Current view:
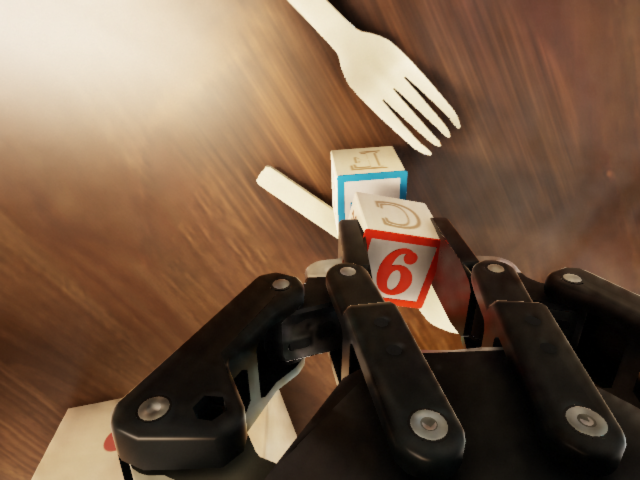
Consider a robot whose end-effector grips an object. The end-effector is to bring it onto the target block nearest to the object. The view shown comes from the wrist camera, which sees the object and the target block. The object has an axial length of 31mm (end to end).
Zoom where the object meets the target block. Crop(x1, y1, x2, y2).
crop(290, 110, 470, 290)
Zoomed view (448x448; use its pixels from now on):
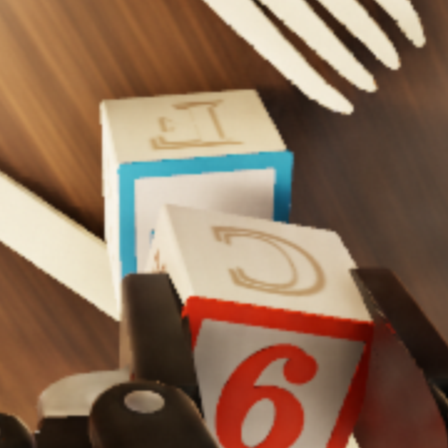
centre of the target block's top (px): [203, 236]
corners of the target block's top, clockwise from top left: [112, 164], [293, 151], [288, 303], [119, 316]
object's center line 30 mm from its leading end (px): [257, 401]
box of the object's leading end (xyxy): [121, 200, 337, 384]

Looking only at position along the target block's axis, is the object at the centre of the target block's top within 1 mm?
no
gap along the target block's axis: 10.5 mm
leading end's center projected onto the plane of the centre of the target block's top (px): [216, 267]
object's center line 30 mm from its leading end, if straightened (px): [260, 400]

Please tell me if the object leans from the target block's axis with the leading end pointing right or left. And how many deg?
right, 1 degree

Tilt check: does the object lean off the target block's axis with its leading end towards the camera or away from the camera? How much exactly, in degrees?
0 degrees

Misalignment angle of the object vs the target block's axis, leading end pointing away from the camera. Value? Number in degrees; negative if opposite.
0

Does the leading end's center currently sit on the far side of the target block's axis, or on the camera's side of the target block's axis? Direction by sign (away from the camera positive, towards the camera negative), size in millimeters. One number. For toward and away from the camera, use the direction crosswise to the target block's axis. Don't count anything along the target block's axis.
6.4

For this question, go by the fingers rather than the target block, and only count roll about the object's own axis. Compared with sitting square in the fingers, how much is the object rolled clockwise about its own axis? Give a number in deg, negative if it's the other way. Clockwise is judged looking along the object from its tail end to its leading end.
11

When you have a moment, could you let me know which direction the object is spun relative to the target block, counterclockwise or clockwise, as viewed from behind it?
Clockwise
